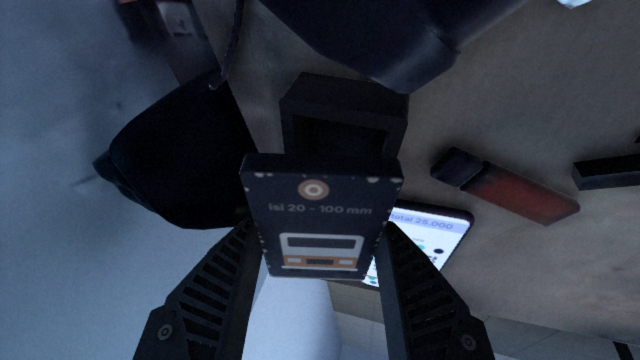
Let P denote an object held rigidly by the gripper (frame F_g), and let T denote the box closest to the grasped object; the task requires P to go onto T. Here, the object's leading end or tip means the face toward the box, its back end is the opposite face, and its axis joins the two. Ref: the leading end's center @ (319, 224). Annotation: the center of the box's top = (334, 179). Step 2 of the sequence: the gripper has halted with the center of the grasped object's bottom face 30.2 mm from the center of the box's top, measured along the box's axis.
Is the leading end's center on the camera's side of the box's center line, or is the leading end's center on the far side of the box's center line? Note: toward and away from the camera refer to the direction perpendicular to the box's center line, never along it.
far side
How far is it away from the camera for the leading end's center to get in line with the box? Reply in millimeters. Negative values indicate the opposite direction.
-2.6
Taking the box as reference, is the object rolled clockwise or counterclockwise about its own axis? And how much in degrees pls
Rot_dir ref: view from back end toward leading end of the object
0 degrees
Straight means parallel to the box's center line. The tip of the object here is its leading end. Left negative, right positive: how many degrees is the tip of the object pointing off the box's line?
-14°
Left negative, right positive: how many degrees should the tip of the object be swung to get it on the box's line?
14°
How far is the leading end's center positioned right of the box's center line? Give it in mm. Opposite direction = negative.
-0.1
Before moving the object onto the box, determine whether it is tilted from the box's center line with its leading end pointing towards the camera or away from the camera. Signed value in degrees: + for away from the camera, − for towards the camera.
3
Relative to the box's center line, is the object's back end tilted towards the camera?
yes
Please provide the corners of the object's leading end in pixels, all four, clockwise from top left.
(243, 152), (401, 158), (363, 266), (271, 263)
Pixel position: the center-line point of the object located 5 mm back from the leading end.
(319, 233)
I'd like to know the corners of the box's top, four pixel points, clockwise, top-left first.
(277, 96), (411, 118), (371, 234), (290, 214)
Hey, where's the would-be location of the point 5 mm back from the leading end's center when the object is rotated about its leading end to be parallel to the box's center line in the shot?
(316, 233)
